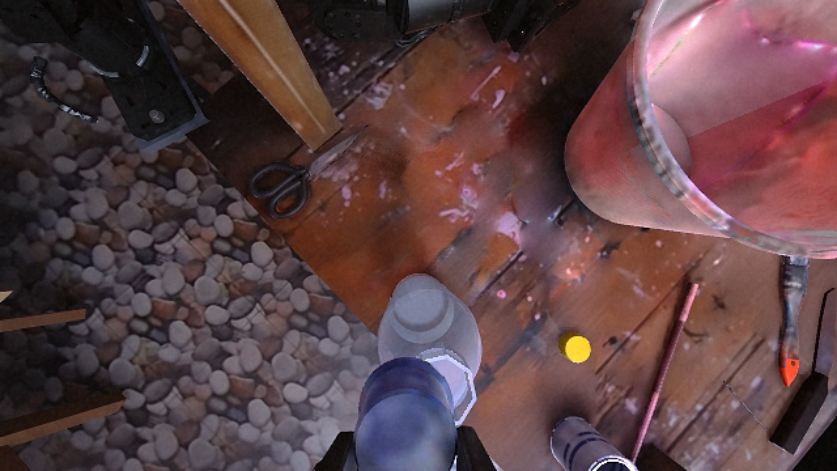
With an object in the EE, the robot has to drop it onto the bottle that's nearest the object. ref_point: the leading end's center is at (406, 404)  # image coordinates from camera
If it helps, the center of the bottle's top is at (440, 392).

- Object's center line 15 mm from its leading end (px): (405, 432)
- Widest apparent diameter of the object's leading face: 96 px
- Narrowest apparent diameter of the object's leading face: 92 px
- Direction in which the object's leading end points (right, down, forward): [-0.03, 0.04, 1.00]
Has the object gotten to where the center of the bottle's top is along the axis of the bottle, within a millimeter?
No
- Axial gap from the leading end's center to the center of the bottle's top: 4.6 mm
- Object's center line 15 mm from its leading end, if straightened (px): (405, 431)
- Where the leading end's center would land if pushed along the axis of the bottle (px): (406, 397)
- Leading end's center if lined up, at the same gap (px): (442, 398)
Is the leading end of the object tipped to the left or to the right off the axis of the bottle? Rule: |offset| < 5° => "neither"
neither
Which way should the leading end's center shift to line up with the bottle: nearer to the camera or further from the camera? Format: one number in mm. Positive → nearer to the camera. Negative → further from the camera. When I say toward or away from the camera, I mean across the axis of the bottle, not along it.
0.3
